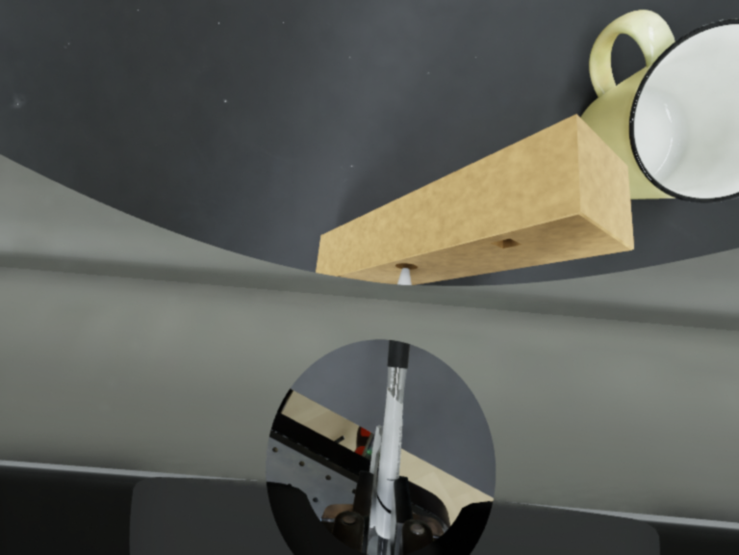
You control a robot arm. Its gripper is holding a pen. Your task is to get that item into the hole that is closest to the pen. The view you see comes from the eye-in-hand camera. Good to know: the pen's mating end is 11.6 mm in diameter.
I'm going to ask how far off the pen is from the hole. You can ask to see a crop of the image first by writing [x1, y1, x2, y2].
[350, 210, 450, 310]
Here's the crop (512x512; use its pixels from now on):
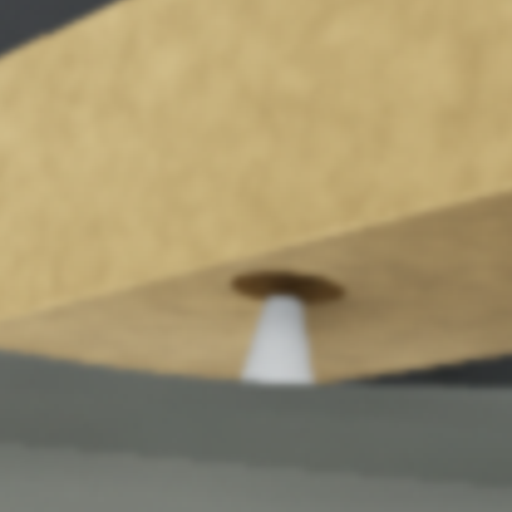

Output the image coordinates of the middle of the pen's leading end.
(283, 299)

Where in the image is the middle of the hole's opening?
(287, 288)

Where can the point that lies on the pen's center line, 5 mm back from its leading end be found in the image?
(280, 344)

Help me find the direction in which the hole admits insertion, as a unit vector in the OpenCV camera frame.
[0.10, -0.97, 0.23]

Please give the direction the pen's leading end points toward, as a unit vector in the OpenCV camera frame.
[0.10, -0.97, 0.21]

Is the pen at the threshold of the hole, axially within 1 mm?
Yes

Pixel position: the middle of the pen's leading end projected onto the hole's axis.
(287, 291)

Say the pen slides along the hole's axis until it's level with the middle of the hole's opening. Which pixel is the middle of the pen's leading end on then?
(284, 296)

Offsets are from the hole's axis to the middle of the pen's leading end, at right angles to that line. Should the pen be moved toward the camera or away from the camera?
toward the camera
